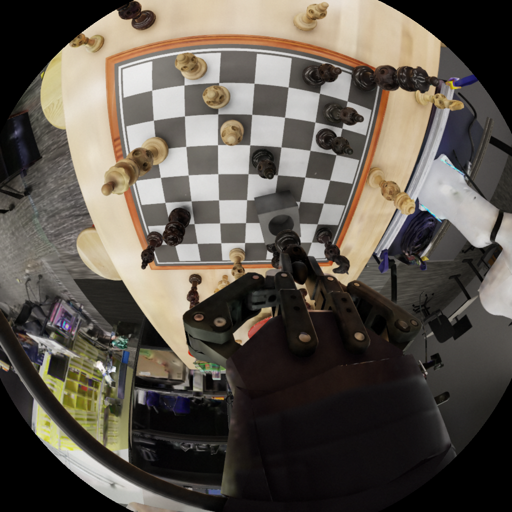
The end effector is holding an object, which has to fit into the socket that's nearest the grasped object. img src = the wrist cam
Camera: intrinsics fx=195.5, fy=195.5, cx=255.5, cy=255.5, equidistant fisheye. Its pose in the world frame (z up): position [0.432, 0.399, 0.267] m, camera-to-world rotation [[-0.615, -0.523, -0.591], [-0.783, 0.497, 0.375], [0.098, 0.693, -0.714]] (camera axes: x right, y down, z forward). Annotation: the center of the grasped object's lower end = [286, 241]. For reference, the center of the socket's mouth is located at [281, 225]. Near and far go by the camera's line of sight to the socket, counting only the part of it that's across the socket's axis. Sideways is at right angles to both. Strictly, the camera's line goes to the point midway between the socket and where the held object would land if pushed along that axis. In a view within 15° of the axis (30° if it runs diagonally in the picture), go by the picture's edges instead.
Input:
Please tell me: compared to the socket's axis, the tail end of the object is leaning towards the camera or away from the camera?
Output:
towards
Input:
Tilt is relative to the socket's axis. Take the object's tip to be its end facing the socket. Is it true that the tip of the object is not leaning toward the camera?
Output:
Yes
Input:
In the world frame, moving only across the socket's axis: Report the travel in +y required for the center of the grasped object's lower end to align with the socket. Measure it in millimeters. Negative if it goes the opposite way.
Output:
0
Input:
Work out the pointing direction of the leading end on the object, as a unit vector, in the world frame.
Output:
[-0.33, 0.11, -0.94]
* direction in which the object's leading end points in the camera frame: [0.02, -0.42, 0.91]
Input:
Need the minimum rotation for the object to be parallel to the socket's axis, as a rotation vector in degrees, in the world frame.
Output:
[-7, -19, 0]
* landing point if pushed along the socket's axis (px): [281, 225]
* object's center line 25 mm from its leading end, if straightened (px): [291, 256]
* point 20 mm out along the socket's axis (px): [284, 235]
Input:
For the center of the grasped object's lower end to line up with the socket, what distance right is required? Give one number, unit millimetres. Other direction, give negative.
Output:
0
